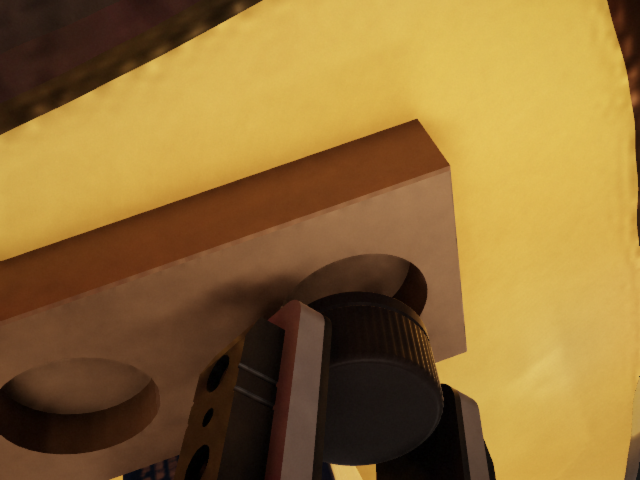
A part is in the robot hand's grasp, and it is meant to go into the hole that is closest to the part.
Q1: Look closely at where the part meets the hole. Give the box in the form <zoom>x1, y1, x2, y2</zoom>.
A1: <zoom>190, 130, 540, 480</zoom>
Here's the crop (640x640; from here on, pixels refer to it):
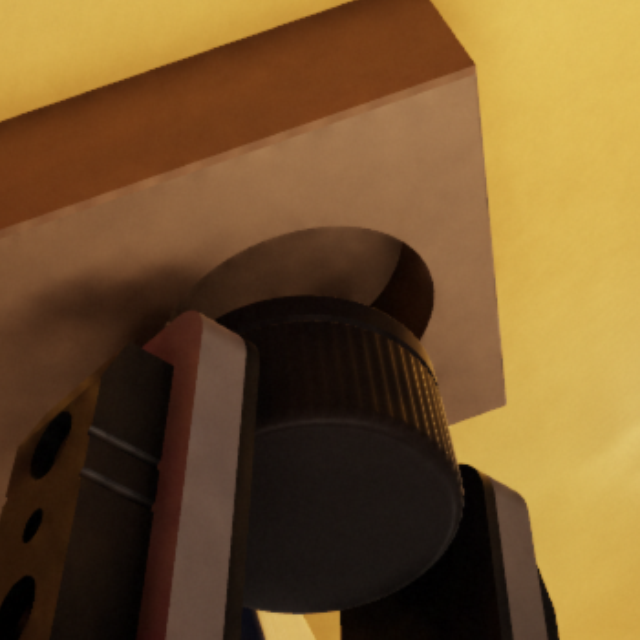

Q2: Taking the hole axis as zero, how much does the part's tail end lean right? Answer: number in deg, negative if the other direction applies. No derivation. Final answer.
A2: -10

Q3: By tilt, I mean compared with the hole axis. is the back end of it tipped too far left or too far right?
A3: left

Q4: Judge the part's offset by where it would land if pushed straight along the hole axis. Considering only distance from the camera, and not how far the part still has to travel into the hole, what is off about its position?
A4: It is too far from the camera

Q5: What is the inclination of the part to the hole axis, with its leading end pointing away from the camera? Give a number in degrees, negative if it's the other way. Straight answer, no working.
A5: 10

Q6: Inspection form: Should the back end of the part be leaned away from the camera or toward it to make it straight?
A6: The back end should be leaned 10° away from the camera.

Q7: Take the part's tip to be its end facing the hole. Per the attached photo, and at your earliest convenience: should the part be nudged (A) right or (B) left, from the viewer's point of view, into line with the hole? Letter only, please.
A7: A

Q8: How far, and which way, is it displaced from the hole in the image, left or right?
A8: 2.8 mm left

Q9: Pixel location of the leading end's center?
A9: (297, 399)

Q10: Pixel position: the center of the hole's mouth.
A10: (299, 333)

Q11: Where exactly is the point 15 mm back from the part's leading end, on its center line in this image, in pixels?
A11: (310, 508)

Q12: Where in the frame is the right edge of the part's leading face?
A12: (432, 365)

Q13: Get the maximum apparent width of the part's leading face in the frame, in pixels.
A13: 277 px

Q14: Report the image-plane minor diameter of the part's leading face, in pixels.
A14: 199 px

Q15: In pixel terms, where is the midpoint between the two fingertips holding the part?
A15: (303, 496)

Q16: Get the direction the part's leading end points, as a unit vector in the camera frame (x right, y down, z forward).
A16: [-0.05, -0.57, 0.82]

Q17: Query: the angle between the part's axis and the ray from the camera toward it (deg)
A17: 45°

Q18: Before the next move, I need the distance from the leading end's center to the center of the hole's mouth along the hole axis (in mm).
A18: 7.5 mm

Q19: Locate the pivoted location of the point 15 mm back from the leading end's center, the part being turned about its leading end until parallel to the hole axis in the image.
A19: (341, 515)

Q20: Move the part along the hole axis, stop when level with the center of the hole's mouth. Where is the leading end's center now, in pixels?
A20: (277, 348)
